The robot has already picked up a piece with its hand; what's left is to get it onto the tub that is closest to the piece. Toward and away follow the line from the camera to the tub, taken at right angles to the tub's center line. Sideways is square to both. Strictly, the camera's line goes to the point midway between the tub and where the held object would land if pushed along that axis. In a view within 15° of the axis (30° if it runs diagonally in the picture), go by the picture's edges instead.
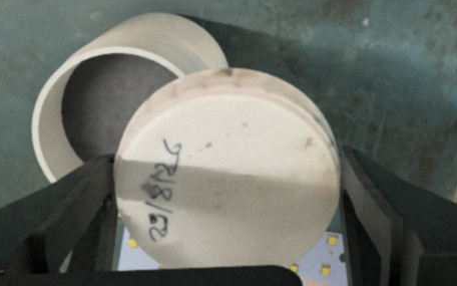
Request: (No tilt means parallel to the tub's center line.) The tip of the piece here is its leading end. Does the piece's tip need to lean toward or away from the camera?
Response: It needs to lean away from the camera.
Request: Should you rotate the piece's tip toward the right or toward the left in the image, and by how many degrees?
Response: Toward the right, 8°
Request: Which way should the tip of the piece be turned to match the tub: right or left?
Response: Right
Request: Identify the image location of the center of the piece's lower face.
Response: [229, 165]
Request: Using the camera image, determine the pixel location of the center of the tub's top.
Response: [121, 134]
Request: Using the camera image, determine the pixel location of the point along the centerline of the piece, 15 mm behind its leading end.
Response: [228, 194]
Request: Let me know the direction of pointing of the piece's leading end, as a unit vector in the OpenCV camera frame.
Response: [-0.07, -0.39, 0.92]
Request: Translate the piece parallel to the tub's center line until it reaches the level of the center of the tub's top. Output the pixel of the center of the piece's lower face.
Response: [231, 156]
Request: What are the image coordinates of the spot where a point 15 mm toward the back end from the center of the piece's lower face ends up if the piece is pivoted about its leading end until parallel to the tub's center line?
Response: [224, 184]
